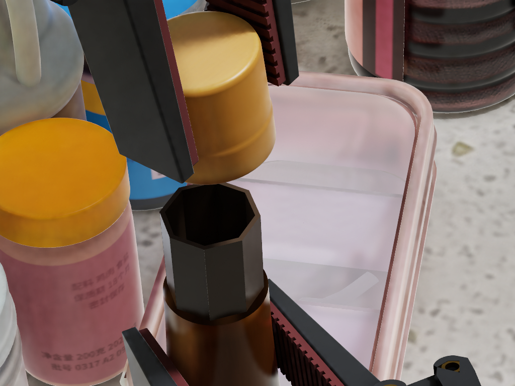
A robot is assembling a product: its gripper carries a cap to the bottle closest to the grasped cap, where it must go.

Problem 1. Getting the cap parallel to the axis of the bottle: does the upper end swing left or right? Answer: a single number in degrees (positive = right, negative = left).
+6
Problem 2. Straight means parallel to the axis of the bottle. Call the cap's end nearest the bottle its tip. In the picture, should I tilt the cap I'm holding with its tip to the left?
Yes
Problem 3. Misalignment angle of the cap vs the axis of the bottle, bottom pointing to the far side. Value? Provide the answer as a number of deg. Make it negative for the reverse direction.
0
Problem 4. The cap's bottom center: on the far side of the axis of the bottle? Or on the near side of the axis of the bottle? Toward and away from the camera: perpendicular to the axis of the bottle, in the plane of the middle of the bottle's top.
near side
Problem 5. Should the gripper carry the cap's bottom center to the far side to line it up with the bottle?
yes
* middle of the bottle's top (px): (209, 213)
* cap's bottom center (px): (215, 142)
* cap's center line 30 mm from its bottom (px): (196, 56)
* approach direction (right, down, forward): [0.04, 0.73, 0.68]
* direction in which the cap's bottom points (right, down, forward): [0.14, 0.71, 0.68]
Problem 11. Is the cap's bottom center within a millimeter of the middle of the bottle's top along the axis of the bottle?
no
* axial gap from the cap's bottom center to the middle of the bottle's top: 29.3 mm
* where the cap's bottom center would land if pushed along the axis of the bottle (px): (221, 221)
